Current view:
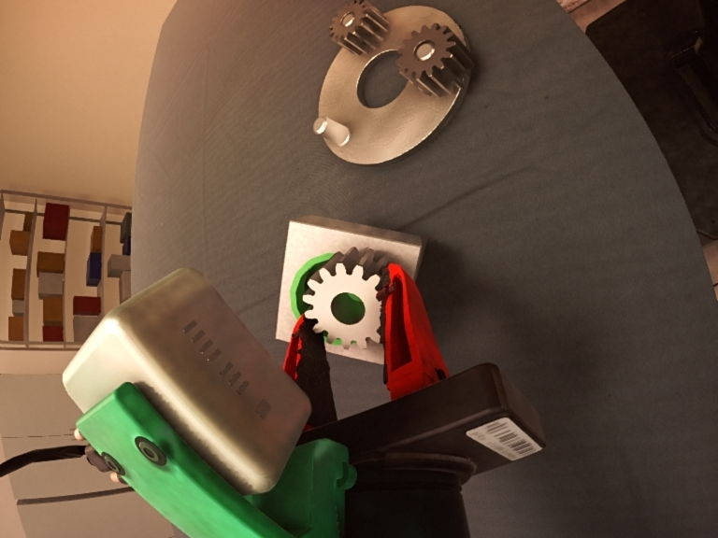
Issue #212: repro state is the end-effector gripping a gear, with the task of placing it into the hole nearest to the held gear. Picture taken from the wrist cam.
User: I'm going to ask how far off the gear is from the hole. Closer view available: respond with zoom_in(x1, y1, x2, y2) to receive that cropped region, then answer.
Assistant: zoom_in(260, 150, 530, 420)
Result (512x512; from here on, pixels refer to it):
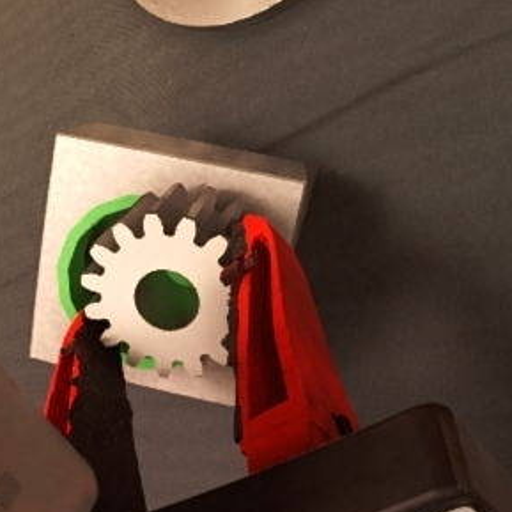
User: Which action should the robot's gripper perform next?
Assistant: Swing the gear's tail end 4° to the right and 6° toward the top of the picture, pivoting on its leading end. Shift the gear 13.3 mm to the left and 8.7 mm toward the bottom of the picture. Then guide it straight in.
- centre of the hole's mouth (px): (144, 285)
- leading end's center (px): (190, 260)
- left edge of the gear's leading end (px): (113, 254)
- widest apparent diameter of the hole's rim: 160 px
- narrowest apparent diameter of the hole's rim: 147 px
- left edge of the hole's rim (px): (67, 281)
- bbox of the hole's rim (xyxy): [67, 207, 222, 358]
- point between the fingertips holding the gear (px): (178, 266)
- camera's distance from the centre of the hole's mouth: 18.6 cm
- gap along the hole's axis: 3.1 mm
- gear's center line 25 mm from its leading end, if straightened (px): (174, 289)
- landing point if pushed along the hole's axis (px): (192, 256)
